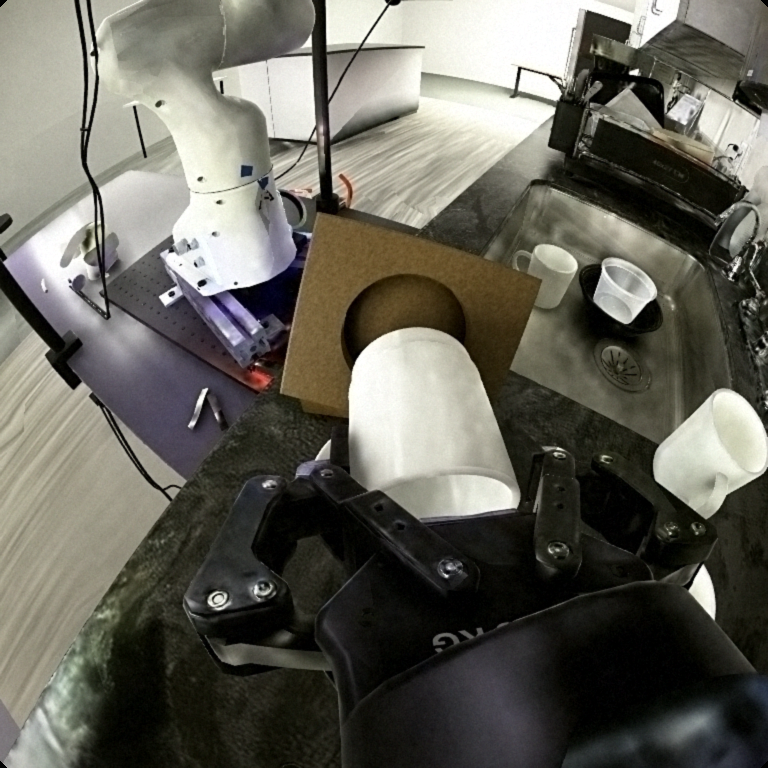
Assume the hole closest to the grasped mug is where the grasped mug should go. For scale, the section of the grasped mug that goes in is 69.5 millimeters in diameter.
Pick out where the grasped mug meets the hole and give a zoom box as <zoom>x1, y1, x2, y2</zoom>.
<zoom>190, 160, 590, 560</zoom>
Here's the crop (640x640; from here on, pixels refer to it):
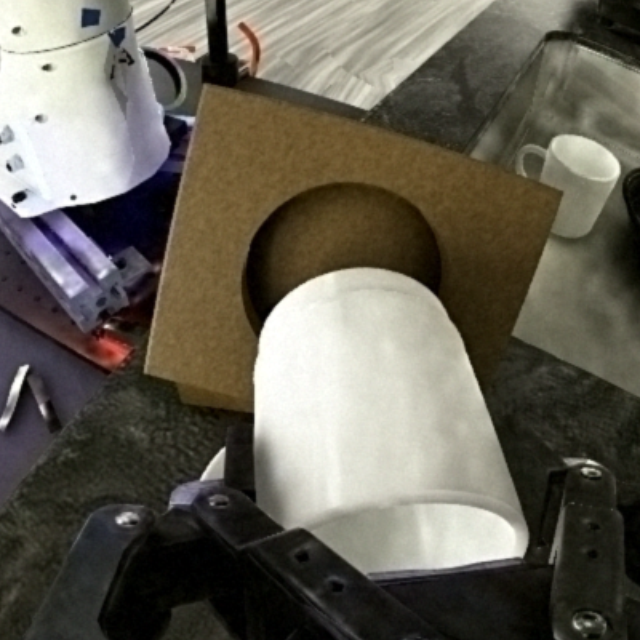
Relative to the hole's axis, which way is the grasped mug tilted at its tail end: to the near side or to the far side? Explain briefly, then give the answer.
Leading end at (355,345)
50 mm back along its center line: (376,461)
If it were straight, that would be at (368,416)
The difference has a component of 50.5 px to the far side
At about 3.07 px/mm, that's 50.5 / 3.07 = 16.4 mm
Its tail end leans asin(16.4 / 50) = 19° that way, so its leading end points to the near side
Answer: Far side
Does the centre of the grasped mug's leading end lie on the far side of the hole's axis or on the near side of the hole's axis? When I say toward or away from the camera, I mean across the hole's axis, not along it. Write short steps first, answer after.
Leading end at (355,345), hole at (347,287)
Gap along the axis ≈ 12.1 mm
Pushed straight in, it lands at (353,333)
Its miss has a component of 45.8 px to the far side
Scale that way ≈ 2.64 px/mm
Offset = 45.8 / 2.64 = 17.3 mm
Answer: Far side
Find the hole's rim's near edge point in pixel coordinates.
(325,184)
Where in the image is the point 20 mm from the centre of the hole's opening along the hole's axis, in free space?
(351,305)
